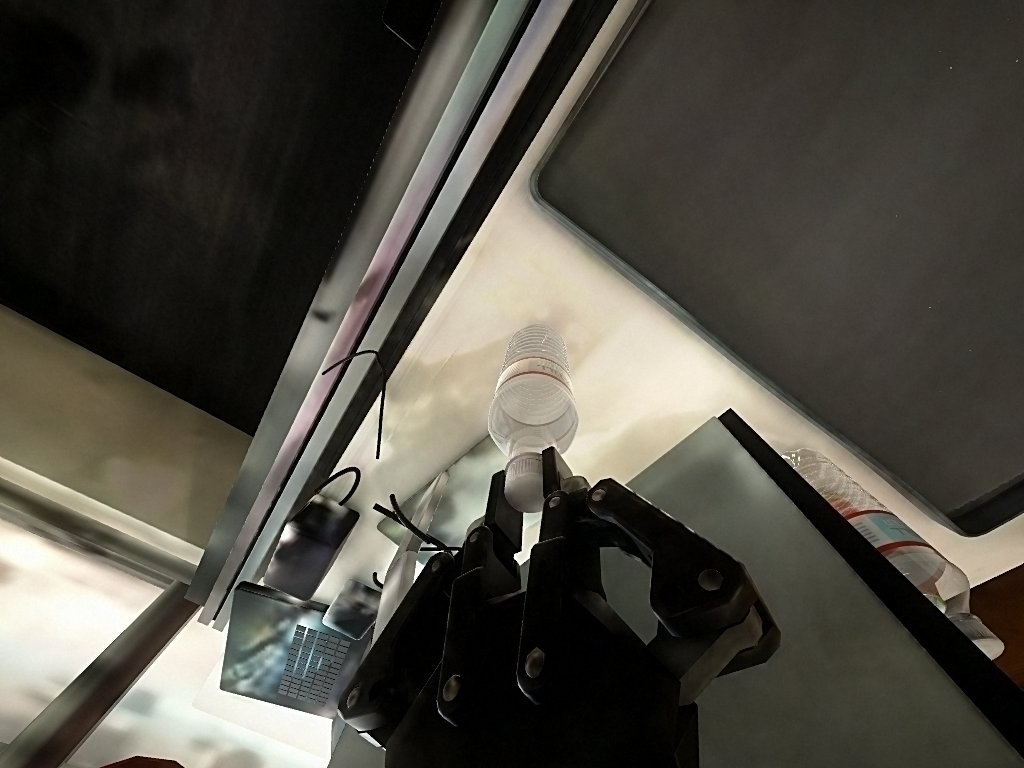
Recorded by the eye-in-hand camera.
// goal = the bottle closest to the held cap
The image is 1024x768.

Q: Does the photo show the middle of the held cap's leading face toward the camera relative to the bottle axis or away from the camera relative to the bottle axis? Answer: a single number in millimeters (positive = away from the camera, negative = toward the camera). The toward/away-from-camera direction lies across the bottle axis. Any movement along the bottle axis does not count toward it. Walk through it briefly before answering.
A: Leading end at [530, 472], bottle at [530, 466]
Gap along the axis ≈ 10.4 mm
Pushed straight on, it lands at [531, 460]
Its miss has a component of 5.5 px toward the camera
Scale that way ≈ 1.47 px/mm
Offset = 5.5 / 1.47 = 3.7 mm
So: -3.7
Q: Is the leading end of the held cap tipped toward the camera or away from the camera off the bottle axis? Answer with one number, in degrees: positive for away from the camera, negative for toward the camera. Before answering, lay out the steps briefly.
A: If it were straight, the held cap would be seen about 39° from end-on
It's seen about 39° from end-on
Its tail end leans 39 - 39 = 0°
So: 0
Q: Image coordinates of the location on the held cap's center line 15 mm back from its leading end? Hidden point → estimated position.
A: [530, 492]
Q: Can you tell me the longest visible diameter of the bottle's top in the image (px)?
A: 40 px
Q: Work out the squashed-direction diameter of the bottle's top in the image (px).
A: 32 px
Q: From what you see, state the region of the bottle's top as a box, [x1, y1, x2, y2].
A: [510, 449, 550, 481]
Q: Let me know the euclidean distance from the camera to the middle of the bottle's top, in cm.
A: 20.5 cm
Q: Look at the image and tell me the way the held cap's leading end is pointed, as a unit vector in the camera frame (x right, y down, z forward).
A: [0.05, -0.43, 0.90]
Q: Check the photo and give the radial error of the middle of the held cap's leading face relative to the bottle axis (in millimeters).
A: 3.7 mm
